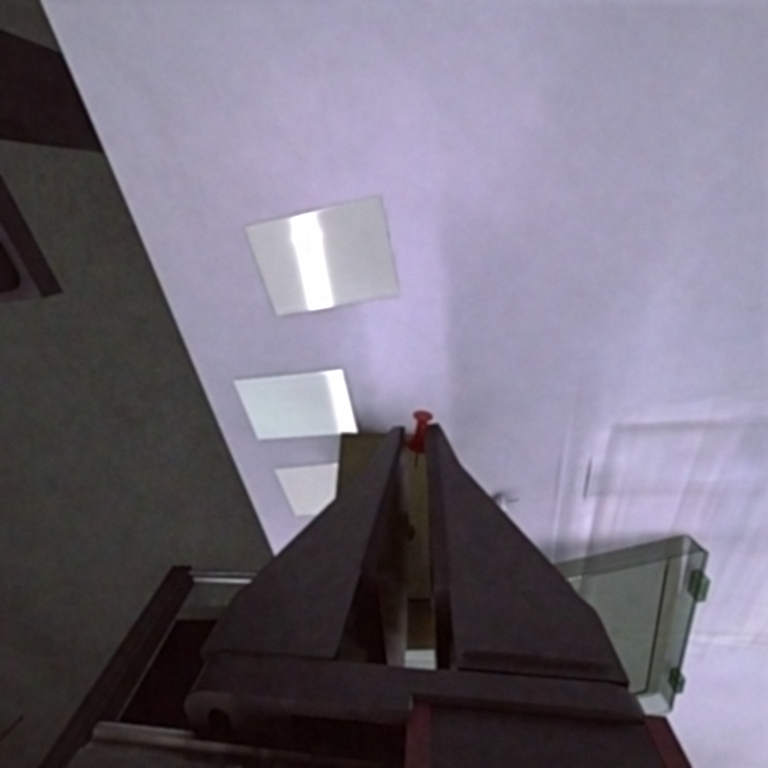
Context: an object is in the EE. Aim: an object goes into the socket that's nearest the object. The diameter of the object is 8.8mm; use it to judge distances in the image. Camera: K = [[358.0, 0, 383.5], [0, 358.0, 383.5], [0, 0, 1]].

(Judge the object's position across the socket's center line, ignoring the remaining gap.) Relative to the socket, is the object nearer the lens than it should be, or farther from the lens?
Farther

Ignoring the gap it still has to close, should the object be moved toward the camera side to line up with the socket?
Yes

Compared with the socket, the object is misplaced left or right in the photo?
Right

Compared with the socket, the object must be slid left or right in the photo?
Left

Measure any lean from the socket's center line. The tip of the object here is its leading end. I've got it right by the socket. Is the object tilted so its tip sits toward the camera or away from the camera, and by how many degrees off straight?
Tip toward the camera, 4.8°
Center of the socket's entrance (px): (401, 530)
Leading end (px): (415, 468)
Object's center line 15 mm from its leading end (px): (420, 432)
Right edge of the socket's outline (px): (415, 533)
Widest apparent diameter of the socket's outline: 29 px
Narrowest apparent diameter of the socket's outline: 24 px
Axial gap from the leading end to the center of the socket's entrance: 31 mm
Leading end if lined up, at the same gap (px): (409, 470)
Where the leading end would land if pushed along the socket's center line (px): (406, 528)
